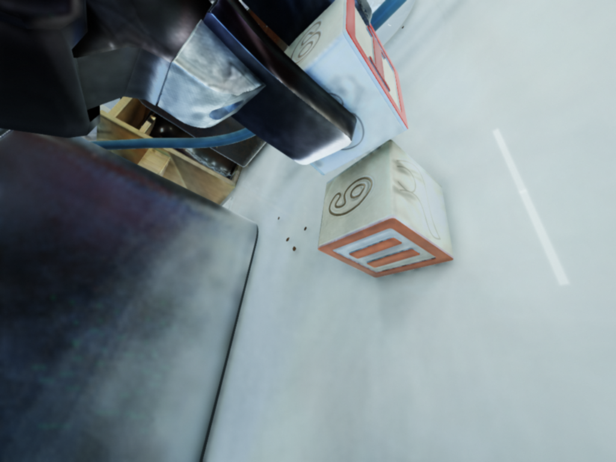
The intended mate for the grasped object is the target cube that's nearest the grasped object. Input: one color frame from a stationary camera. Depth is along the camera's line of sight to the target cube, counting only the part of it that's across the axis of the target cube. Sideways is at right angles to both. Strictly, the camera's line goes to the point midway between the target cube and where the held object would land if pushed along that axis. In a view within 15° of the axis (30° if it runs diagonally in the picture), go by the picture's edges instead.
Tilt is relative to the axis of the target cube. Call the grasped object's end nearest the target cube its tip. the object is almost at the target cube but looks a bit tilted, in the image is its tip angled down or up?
its tip is angled down.
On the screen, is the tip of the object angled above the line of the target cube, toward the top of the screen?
No
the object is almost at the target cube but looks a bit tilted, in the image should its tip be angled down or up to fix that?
its tip should be angled up.
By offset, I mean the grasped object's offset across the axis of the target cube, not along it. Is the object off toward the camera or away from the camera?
away from the camera
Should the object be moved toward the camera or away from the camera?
toward the camera
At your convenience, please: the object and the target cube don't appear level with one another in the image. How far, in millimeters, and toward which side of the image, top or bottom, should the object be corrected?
Toward the bottom, 18.7 mm
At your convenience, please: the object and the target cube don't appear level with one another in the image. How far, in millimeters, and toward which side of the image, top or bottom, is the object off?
Toward the top, 18.7 mm
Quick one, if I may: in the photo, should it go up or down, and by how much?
Down, 18.7 mm
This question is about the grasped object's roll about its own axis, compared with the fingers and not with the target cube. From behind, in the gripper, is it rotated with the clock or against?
against
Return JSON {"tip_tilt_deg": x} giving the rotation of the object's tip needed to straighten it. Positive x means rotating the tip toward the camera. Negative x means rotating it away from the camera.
{"tip_tilt_deg": 6.0}
